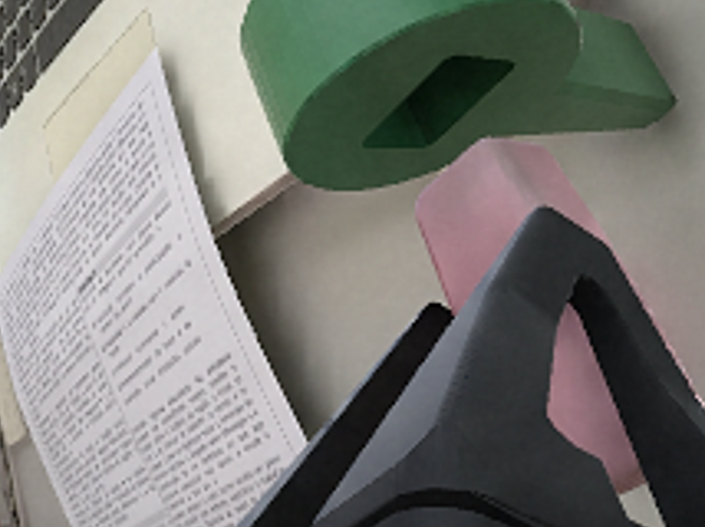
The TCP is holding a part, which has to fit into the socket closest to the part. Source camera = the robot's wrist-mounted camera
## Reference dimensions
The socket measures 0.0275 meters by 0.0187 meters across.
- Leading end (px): (473, 168)
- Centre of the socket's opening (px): (438, 104)
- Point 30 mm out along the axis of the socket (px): (511, 250)
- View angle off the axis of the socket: 65°
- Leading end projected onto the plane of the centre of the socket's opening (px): (441, 103)
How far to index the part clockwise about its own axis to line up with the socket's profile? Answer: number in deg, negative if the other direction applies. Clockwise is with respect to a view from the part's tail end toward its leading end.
-3
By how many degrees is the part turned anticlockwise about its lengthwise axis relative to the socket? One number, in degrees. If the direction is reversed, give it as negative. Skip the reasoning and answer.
-3
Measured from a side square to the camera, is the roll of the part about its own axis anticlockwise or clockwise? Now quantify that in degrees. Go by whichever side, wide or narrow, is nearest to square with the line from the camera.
33° anticlockwise
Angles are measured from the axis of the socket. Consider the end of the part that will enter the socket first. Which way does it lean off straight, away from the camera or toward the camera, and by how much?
Away from the camera, 5°
